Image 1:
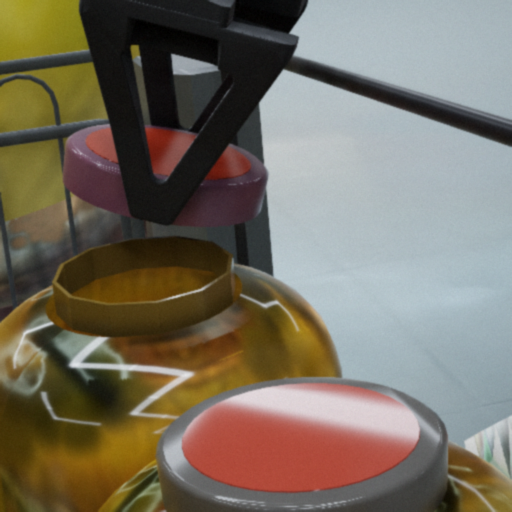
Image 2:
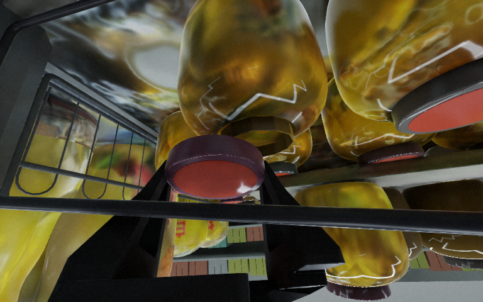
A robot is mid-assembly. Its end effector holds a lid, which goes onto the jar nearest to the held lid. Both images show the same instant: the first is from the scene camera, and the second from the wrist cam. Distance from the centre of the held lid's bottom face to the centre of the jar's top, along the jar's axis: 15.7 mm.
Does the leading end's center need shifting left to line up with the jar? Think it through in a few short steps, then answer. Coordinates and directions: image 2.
Leading end at (217, 164), jar at (257, 146)
Gap along the axis ≈ 15.7 mm
Pushed straight on, it lands at (216, 146)
Its miss has a component of 41.0 px left
Scale that way ≈ 1.21 px/mm
Offset = 41.0 / 1.21 = 33.9 mm
=> no
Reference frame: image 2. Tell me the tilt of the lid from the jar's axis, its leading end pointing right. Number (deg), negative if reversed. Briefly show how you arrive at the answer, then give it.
Leading end at (217, 164)
10 mm back along its center line: (216, 176)
If it were straight, that would be at (217, 177)
The difference has a component of 0.3 px left
At about 1.33 px/mm, that's 0.3 / 1.33 = 0.2 mm
Its rear end leans asin(0.2 / 10) = 1° that way, so its leading end points right
=> 1
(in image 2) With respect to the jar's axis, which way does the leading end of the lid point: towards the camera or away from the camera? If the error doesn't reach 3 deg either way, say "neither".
away
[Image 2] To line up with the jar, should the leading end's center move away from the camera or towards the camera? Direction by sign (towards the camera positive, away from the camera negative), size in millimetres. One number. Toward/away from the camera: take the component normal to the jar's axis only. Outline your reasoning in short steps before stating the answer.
Image 2: leading end at (217, 164), jar at (257, 146)
Image 1: leading end at (162, 191), jar at (143, 268)
Let g be the gap along the axis, d the offset away from image 2's camera, and s the offset to the right in image 2
s ≈ -34.0 mm
In image 2 it looks 10.3 mm out along the axis: 0.93 g + 0.37 d + 0.04 s = 10.3
In image 1 it looks 9.9 mm across the axis (right is positive): -1.0 d - 0.07 s = 9.9
Solving: g = 15.5 mm, d = -7.5 mm
=> -7.5
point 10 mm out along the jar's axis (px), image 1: (140, 241)
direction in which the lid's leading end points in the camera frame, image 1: [-0.18, 0.93, 0.33]
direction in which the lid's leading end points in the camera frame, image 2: [-0.05, -0.81, 0.58]
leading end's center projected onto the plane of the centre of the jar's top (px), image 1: (166, 232)
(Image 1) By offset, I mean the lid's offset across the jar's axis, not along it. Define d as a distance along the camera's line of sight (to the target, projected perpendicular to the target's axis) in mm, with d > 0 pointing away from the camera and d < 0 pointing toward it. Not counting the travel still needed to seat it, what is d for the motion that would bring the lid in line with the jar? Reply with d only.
-33.5
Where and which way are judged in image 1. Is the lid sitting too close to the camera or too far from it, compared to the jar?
Too far
